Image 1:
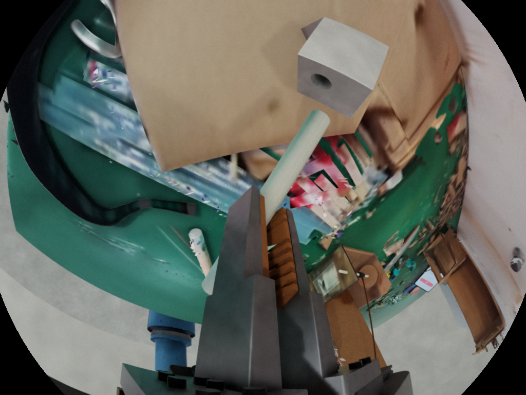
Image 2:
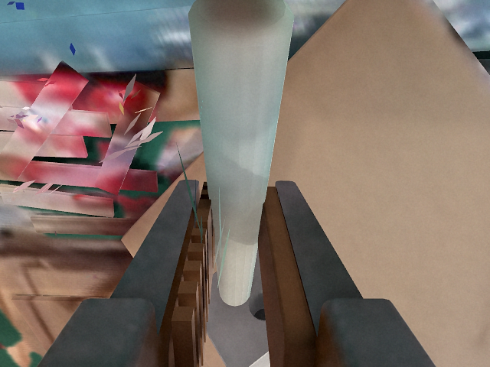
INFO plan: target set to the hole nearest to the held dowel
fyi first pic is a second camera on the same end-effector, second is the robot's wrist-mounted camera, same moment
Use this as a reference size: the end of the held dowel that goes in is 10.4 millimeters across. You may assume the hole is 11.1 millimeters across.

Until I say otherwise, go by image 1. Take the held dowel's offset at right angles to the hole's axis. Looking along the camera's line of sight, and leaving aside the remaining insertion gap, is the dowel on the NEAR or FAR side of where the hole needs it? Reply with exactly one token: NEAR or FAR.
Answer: FAR
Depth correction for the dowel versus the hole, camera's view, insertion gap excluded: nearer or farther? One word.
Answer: nearer
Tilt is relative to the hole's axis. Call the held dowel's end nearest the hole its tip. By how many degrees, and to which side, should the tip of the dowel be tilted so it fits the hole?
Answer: 3.5° to the left
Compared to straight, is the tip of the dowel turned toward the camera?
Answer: No
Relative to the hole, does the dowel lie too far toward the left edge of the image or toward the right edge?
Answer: It lies too far toward the right edge.
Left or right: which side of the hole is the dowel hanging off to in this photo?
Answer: right
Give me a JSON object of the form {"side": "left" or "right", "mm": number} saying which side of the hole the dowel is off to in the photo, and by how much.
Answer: {"side": "right", "mm": 8.0}
